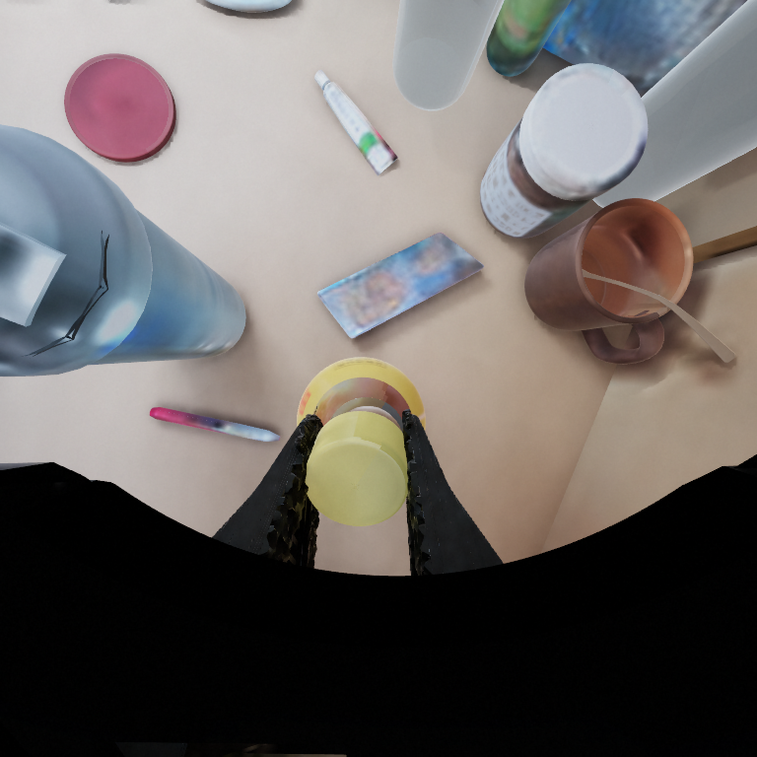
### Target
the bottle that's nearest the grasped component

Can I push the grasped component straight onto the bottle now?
No. Swing the grasped component's rear end 8 deg to the right and 19 deg toward the top of the picture, pivoting on its leading end. Move the grasped component 3 mm to the right. Then slide it straight on.

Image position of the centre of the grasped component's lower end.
(361, 453)

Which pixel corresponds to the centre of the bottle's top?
(368, 445)

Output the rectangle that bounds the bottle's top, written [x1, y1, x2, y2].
[334, 411, 402, 479]

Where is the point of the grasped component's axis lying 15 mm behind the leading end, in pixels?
(356, 482)

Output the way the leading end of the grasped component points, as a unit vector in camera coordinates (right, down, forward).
[0.06, -0.35, 0.93]

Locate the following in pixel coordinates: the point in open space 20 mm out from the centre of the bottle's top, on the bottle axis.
(372, 458)

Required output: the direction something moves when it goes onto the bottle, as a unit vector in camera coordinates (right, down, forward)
[-0.09, -0.03, 1.00]

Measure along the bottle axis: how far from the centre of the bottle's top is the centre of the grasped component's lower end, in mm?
Hard to tell from nearly end-on: about 6 to 21 mm. A look from the side would settle it.

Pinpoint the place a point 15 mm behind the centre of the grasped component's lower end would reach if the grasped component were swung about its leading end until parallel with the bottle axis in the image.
(364, 466)

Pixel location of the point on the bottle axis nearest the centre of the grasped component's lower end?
(371, 456)

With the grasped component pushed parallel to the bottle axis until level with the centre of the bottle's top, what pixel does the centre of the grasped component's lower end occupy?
(359, 442)

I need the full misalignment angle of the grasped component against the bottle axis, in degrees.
21 deg
